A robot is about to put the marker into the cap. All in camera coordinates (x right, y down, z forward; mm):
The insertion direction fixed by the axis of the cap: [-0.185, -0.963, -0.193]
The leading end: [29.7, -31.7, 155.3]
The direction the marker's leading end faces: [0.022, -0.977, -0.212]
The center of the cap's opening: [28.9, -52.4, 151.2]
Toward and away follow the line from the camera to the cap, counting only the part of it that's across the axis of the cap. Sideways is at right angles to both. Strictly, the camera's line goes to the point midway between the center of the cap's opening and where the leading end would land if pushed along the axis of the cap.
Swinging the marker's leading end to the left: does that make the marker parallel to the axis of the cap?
yes

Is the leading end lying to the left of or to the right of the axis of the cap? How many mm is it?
left, 3.0 mm

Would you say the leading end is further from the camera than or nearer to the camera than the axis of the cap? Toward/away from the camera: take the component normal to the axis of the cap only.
nearer
